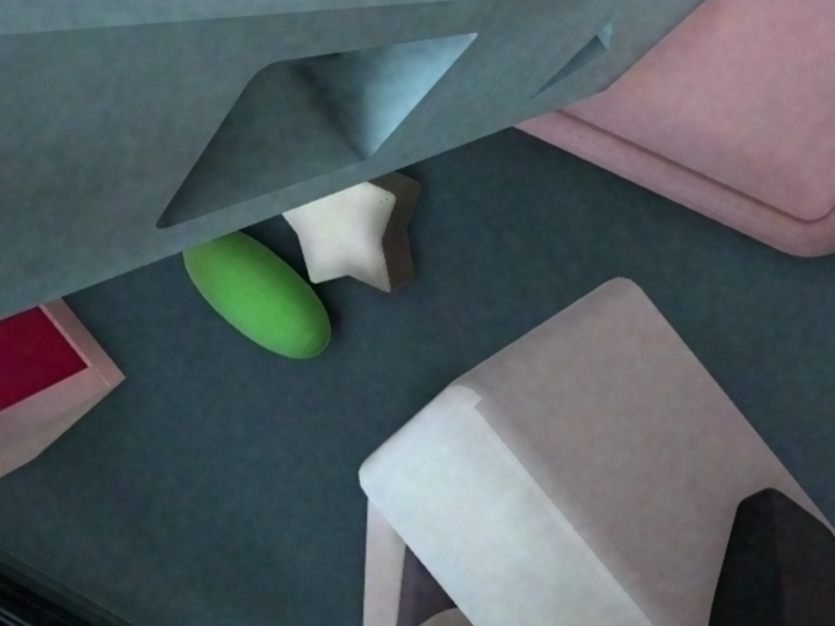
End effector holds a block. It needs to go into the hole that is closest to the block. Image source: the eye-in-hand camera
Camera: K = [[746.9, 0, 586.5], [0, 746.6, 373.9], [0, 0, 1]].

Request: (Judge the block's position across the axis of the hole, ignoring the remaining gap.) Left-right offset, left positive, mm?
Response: 2.0 mm
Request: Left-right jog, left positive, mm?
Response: -2.0 mm
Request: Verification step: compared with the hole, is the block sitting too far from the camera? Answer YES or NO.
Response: YES
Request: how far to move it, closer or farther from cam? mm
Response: closer, 0.7 mm
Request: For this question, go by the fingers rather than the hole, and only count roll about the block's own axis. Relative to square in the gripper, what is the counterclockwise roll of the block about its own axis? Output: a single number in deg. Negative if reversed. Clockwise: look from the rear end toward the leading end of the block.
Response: -1
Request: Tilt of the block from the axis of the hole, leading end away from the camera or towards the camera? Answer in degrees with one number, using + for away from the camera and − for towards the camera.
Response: 7
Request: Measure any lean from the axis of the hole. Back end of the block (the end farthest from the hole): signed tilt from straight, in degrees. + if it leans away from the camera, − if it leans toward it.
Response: -7°
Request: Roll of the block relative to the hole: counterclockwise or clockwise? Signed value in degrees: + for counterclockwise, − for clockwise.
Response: 3
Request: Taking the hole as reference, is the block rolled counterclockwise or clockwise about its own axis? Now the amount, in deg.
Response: 3° counterclockwise
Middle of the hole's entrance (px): x=329, y=124
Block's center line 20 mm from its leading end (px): x=603, y=501
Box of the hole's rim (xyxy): [144, 30, 484, 235]
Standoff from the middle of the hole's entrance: 30.3 mm
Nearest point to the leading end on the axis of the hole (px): x=506, y=351
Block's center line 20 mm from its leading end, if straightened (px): x=599, y=498
